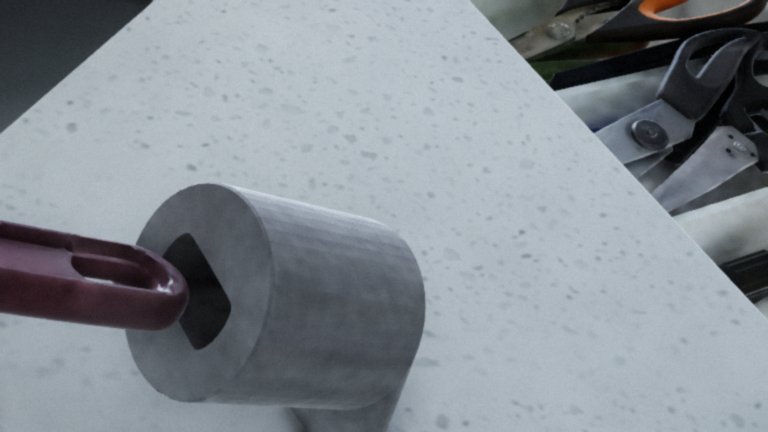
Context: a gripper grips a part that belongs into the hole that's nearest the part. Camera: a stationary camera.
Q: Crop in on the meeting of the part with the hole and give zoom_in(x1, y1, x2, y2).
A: zoom_in(0, 142, 290, 432)
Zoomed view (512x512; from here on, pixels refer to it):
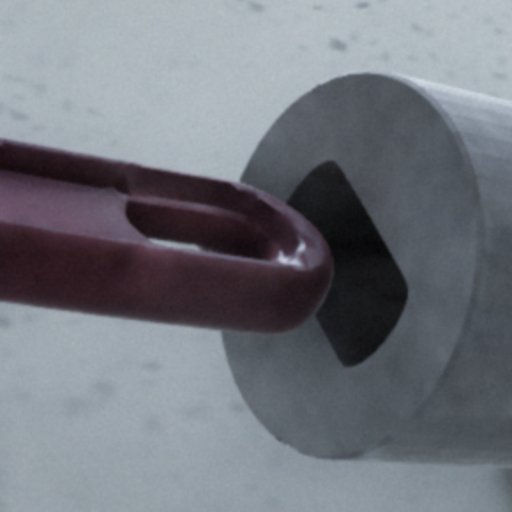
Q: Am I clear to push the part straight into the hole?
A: No. Roll the part 7.8° clockwise, as seen from its back end. Then guide it straight in.
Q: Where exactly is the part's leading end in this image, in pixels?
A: [314, 269]
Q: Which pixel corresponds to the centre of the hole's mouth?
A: [339, 261]
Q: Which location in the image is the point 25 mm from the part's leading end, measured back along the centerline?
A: [120, 237]
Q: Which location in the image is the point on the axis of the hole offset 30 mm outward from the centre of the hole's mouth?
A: [107, 228]
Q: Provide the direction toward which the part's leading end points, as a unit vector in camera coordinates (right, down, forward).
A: [0.64, 0.17, 0.75]
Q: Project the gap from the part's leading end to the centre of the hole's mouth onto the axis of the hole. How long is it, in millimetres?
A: 2 mm
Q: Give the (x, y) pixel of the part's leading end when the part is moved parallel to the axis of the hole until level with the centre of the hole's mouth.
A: [330, 271]
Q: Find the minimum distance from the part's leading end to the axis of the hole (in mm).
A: 2 mm
